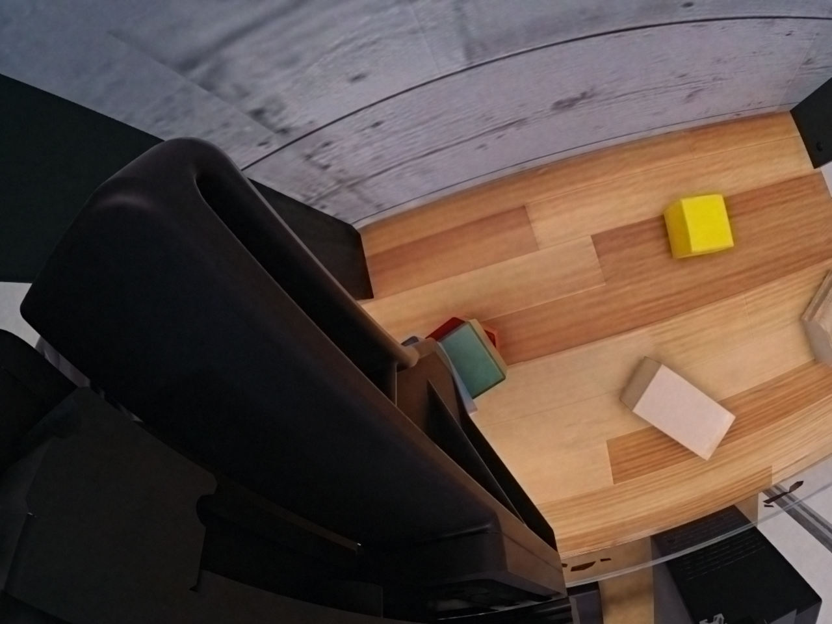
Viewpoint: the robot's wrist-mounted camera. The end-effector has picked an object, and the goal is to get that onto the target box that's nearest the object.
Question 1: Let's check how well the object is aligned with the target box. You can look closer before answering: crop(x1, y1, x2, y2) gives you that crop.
crop(290, 280, 540, 530)
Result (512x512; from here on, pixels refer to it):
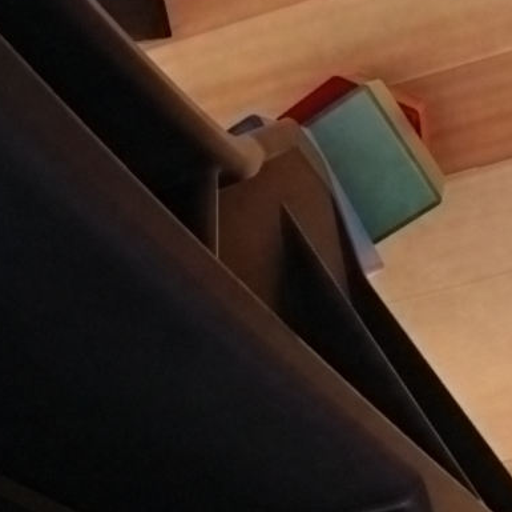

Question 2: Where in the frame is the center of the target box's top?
x=344, y=181

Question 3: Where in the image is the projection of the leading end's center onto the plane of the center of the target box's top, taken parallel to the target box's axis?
x=297, y=220

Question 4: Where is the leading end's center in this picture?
x=284, y=233

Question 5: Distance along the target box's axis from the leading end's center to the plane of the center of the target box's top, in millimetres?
Hard to tell from nearly end-on: probably 3 to 20 mm. A side view would settle it.

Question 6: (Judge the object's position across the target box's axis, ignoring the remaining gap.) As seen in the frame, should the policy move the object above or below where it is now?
Above

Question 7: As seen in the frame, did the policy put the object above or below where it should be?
Below

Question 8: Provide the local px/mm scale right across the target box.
4.9

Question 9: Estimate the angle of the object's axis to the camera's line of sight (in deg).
20°

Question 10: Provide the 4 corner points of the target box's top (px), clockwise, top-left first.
x=246, y=160, x=364, y=80, x=444, y=202, x=323, y=278

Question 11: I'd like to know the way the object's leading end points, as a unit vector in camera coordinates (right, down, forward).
[0.37, 0.15, 0.92]

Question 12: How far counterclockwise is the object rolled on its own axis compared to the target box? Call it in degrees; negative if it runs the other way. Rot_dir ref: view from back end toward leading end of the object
-1

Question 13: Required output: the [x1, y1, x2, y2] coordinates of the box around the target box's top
[246, 80, 444, 278]

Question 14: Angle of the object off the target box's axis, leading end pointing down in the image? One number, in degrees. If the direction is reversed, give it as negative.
10

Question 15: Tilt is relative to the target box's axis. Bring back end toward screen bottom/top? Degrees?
Toward screen bottom, 10°
